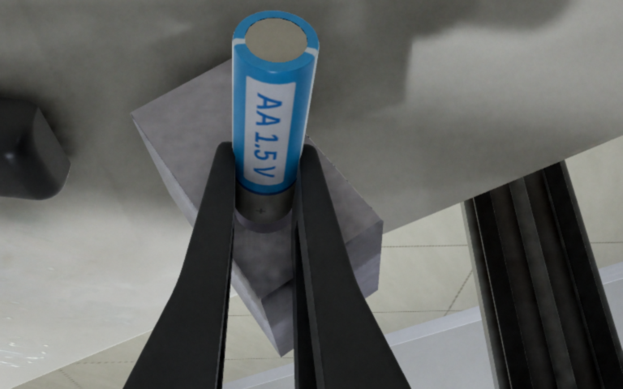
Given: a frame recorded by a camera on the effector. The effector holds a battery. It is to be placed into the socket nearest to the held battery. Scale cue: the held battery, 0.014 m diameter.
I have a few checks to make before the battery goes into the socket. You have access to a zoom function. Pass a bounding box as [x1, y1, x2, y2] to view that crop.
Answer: [120, 40, 430, 350]
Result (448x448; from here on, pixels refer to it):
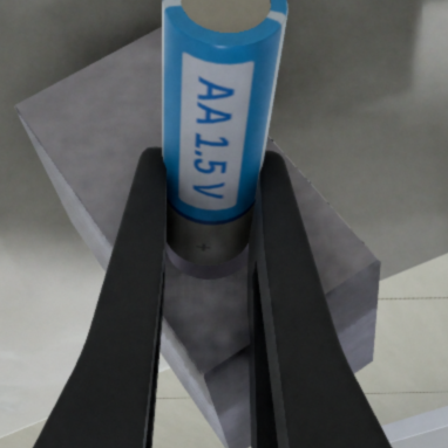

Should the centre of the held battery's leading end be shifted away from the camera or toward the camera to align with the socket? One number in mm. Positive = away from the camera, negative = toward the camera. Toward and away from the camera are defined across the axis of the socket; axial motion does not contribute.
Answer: +2

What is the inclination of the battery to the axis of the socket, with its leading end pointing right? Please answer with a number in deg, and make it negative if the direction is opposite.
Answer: -10

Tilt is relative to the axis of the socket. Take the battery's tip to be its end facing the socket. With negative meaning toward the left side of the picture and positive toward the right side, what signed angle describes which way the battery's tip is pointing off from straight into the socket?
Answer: -10°

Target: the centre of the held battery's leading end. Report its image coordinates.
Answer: (207, 232)

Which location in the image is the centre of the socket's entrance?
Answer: (212, 237)

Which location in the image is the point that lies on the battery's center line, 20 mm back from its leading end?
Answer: (213, 158)

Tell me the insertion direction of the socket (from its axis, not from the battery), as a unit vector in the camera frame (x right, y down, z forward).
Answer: [0.06, 0.52, 0.85]

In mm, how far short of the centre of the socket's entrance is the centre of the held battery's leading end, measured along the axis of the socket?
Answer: 5 mm

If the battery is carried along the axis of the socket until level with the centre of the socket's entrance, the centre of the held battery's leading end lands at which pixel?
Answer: (210, 247)
